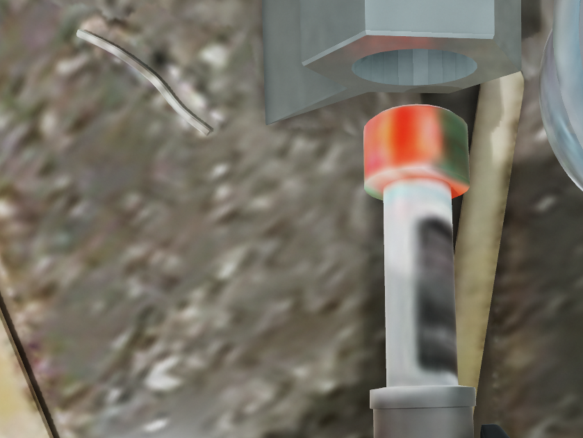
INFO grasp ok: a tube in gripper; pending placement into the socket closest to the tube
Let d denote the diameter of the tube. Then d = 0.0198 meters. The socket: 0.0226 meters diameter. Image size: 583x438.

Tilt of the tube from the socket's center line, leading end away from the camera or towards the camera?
Away

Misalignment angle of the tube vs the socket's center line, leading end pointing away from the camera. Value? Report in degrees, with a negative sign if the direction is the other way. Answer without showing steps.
+14

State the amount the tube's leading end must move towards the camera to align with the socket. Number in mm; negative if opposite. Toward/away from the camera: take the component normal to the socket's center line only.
+6

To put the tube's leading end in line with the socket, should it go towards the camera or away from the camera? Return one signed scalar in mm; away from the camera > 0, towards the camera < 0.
-6

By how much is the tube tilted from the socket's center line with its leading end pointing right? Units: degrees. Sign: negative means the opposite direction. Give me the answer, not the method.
-1

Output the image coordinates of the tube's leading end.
(415, 124)

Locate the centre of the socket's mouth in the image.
(414, 68)

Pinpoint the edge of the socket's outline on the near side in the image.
(414, 48)

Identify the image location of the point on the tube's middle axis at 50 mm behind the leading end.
(422, 388)

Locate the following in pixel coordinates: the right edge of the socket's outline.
(477, 67)

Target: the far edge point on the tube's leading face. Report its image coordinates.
(415, 145)

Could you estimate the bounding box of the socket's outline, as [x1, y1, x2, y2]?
[351, 48, 477, 85]

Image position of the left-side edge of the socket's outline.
(351, 70)

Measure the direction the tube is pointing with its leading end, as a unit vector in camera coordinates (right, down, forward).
[-0.03, -0.98, 0.18]

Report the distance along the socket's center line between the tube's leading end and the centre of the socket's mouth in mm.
9 mm

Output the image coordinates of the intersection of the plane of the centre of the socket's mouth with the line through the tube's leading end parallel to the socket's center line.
(414, 78)

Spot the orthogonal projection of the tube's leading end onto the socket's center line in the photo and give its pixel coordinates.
(415, 117)

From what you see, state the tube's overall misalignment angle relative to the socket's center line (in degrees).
14°
